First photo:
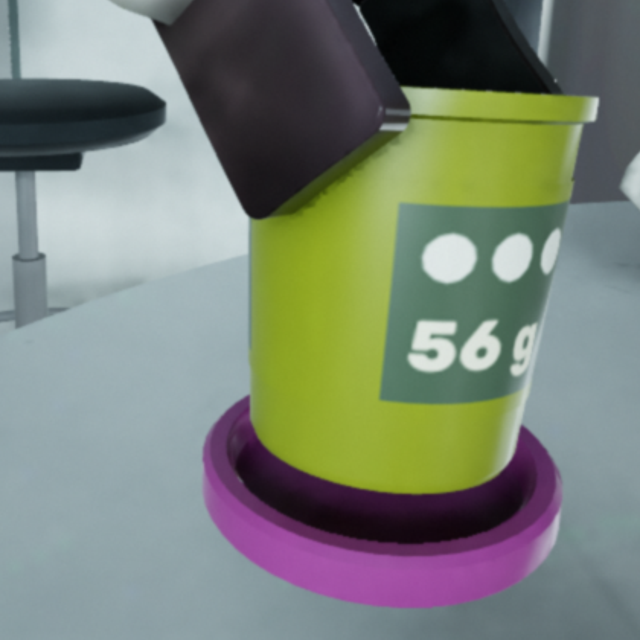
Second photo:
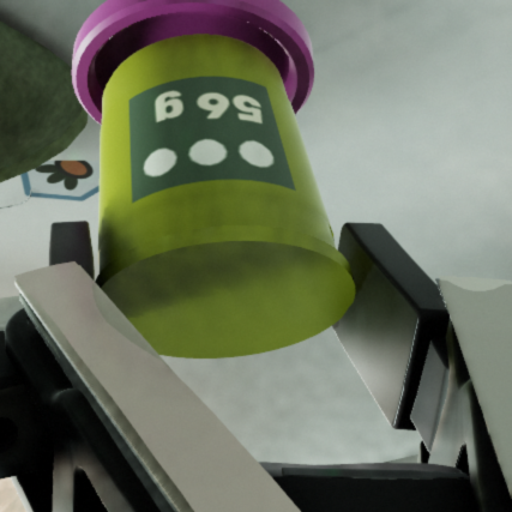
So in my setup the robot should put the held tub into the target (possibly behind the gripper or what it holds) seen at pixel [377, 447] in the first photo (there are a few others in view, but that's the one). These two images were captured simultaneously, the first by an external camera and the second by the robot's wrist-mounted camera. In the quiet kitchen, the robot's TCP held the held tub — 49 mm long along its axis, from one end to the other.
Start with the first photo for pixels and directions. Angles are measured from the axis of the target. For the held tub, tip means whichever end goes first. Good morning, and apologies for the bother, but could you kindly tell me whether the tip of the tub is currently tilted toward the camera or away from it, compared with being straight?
Toward
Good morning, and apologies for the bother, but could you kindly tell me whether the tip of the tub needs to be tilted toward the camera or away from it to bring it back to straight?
Away
